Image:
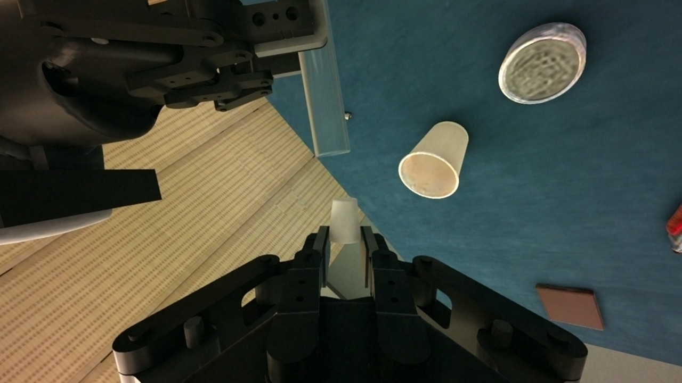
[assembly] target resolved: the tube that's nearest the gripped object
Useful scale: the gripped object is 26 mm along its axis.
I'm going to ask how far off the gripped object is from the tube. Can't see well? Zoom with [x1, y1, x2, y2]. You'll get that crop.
[260, 140, 400, 280]
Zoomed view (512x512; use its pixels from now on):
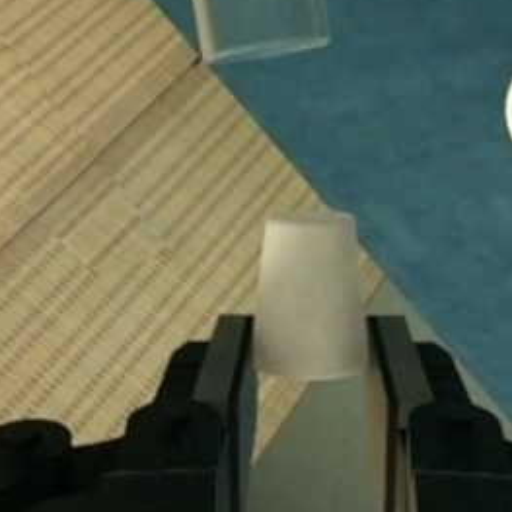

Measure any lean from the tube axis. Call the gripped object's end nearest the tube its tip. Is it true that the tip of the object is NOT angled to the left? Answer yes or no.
yes

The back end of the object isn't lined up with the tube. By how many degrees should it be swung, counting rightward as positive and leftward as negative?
+9.6°

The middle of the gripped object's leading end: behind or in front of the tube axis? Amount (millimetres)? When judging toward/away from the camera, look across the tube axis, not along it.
Can't tell exactly from this view: somewhere between 6.0 mm in front and 16.0 mm behind. I'd look again from closer, or from another side.

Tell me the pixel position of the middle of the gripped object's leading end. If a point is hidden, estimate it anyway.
(310, 214)

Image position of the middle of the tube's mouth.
(267, 53)

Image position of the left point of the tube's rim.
(210, 62)

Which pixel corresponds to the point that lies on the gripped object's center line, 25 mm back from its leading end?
(309, 356)

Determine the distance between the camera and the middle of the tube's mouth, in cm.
14.4 cm

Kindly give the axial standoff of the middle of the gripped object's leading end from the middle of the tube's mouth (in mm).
28.0 mm

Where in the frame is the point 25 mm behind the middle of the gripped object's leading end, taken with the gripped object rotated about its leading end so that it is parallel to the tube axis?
(333, 355)

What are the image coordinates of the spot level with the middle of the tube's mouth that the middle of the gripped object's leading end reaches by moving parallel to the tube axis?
(284, 52)

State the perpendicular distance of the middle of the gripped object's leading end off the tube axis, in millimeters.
5.7 mm
